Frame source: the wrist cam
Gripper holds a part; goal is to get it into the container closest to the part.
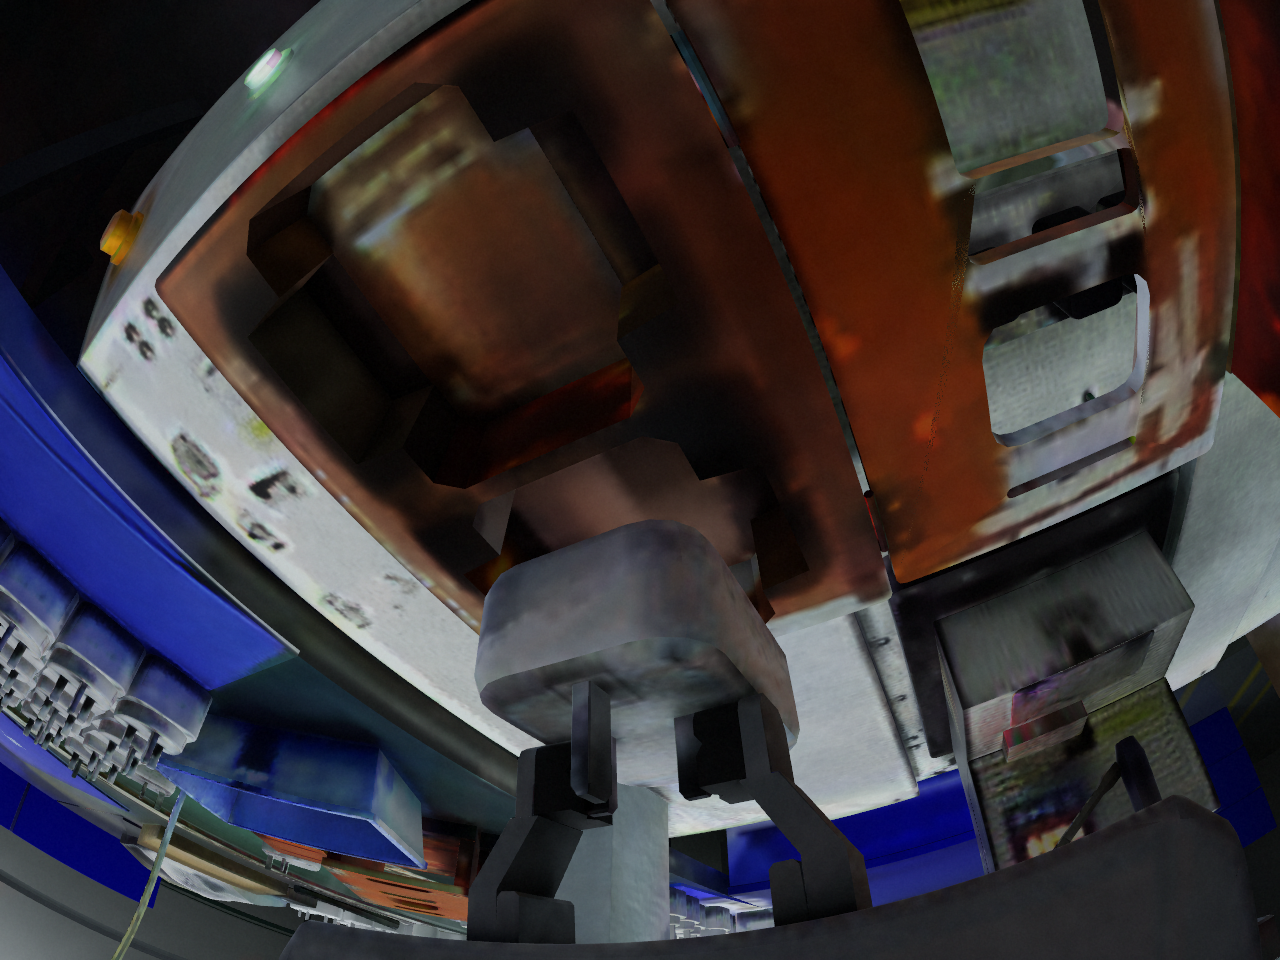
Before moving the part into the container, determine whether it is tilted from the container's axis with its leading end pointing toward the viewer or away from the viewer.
toward

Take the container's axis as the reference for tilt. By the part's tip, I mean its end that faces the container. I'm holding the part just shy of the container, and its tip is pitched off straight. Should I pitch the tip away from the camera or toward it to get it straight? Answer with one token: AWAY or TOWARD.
AWAY

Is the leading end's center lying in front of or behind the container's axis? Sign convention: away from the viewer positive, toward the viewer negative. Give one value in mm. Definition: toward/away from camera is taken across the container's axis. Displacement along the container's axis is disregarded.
-6.1

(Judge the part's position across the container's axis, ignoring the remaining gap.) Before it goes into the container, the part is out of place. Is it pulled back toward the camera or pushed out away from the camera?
Pulled back

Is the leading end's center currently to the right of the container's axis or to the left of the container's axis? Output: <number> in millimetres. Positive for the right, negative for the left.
3.7

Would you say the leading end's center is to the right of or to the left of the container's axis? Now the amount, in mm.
3.7 mm right

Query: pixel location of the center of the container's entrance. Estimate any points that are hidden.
[635, 575]

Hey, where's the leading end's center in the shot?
[649, 625]

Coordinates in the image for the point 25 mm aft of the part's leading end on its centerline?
[654, 714]

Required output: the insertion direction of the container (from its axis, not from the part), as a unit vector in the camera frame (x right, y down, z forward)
[0.01, -0.64, 0.77]

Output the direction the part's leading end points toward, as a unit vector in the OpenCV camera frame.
[-0.04, -0.68, 0.73]

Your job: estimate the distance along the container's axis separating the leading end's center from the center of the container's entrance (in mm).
22.4

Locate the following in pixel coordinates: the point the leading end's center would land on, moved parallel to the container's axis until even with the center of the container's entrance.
[648, 561]
